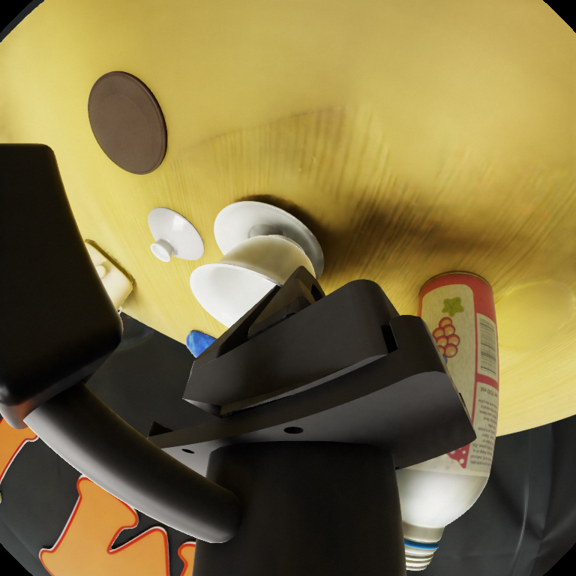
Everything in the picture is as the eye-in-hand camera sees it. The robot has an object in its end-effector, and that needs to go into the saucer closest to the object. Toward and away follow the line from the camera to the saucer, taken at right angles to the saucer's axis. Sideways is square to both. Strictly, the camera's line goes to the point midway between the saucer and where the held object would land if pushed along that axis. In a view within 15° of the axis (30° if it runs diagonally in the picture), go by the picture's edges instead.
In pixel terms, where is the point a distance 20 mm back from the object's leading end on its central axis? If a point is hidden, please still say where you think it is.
x=271, y=274
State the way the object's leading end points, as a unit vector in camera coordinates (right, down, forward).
[0.34, -0.77, 0.54]
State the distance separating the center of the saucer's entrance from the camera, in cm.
20.4 cm
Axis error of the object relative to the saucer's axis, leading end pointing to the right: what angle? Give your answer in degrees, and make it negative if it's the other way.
-1
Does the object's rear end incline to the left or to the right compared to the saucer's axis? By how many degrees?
right, 1°
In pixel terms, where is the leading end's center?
x=282, y=253
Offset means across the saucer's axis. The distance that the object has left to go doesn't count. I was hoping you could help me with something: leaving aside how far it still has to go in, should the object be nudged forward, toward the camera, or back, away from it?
back
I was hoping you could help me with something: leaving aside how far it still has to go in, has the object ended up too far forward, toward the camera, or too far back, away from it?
forward
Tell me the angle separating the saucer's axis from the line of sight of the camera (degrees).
53°
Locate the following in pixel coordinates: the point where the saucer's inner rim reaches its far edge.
x=252, y=277
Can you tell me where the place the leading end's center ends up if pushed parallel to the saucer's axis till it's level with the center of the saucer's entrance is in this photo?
x=285, y=248
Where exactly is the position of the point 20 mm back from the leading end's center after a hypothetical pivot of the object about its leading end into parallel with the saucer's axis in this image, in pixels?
x=271, y=274
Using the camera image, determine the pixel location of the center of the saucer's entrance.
x=265, y=251
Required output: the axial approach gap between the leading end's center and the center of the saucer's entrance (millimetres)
5.8 mm
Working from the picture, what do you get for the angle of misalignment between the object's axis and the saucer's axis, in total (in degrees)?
1°
